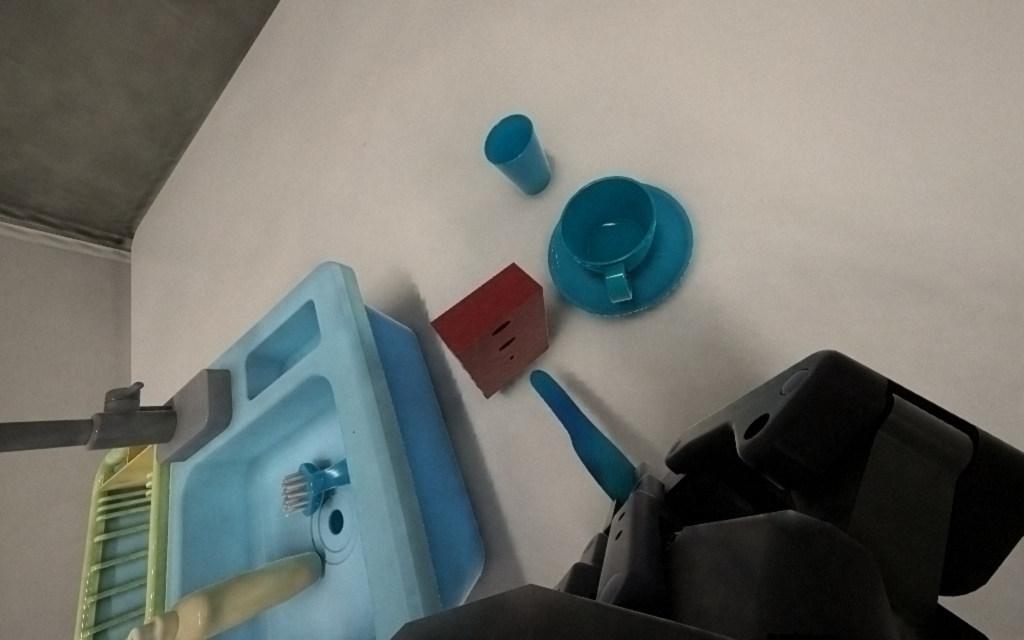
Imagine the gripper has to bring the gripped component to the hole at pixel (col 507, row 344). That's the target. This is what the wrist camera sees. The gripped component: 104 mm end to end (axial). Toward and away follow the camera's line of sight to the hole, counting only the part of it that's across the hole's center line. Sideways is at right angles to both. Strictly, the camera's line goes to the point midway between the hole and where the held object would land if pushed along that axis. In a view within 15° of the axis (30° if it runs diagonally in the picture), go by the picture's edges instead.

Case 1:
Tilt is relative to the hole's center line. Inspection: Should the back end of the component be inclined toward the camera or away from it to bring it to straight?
The back end should be inclined 21° away from the camera.
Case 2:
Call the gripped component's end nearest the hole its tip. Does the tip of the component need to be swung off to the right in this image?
No.
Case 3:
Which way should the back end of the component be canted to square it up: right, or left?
It should be canted right.
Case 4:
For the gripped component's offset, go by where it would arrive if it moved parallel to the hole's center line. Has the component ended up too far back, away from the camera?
Yes
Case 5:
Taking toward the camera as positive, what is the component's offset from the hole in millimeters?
-9.6 mm
